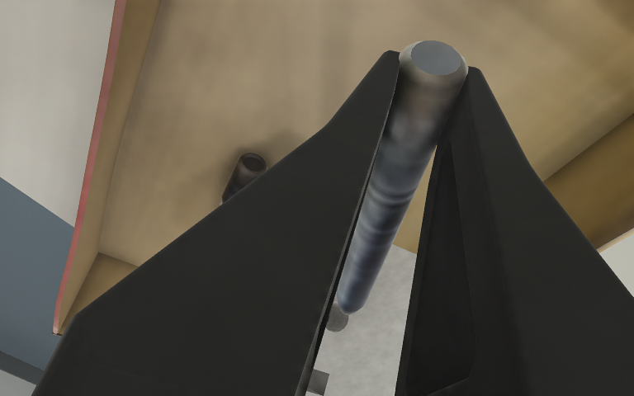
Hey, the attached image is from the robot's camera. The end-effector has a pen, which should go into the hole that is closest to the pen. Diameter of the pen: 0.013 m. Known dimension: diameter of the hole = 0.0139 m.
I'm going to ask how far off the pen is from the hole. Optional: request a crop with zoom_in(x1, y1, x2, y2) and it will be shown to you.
zoom_in(300, 250, 430, 380)
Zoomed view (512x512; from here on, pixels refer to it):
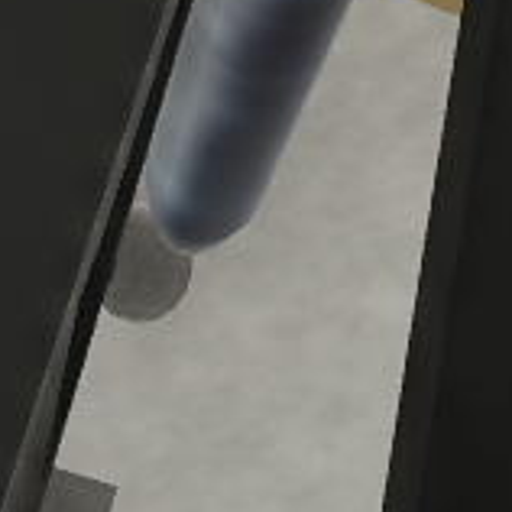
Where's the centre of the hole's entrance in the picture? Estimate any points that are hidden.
[140, 262]
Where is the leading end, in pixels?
[186, 229]
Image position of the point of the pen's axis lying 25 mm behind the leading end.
[212, 155]
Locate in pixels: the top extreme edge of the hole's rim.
[144, 202]
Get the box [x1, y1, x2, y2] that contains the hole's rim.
[86, 203, 192, 322]
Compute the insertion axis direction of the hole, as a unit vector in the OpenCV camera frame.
[-0.37, 0.19, 0.91]
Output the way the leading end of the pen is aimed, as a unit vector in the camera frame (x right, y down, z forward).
[-0.05, 0.52, 0.86]
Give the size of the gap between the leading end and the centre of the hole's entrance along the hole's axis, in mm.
8.6
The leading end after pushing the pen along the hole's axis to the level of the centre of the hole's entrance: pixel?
[156, 227]
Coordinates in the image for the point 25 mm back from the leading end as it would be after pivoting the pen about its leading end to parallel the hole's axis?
[289, 235]
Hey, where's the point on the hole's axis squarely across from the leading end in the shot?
[170, 265]
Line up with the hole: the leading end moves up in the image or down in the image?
Down
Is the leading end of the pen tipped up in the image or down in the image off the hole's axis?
Down
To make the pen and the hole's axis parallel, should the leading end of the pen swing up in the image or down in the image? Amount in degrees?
17 degrees up
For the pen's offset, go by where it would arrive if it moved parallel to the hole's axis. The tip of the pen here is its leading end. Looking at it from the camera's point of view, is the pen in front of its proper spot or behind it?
behind
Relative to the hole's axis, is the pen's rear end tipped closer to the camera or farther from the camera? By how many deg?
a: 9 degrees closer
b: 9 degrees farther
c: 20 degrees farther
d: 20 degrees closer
d
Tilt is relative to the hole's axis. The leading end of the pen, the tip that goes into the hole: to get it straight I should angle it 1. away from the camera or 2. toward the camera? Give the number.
2
